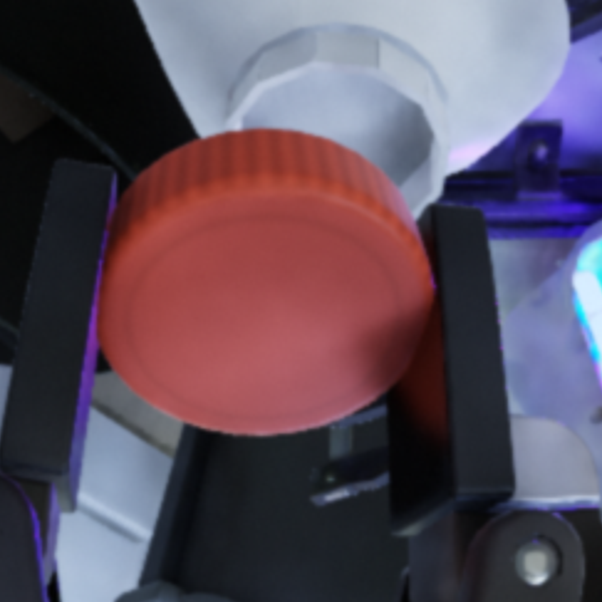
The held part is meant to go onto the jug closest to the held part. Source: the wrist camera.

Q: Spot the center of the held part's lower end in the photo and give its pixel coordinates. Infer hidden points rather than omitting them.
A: (260, 261)
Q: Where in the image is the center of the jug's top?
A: (335, 162)
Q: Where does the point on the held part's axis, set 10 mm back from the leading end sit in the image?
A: (263, 311)
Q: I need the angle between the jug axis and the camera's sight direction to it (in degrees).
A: 37°
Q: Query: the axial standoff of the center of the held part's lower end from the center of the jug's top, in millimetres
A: 22.7 mm
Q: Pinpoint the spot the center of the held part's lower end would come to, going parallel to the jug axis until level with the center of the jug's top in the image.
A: (279, 156)
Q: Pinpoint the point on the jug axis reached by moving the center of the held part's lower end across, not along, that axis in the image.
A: (326, 268)
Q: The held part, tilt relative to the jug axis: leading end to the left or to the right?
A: left
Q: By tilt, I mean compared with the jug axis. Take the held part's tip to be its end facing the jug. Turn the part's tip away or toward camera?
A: toward
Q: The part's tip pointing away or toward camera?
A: away
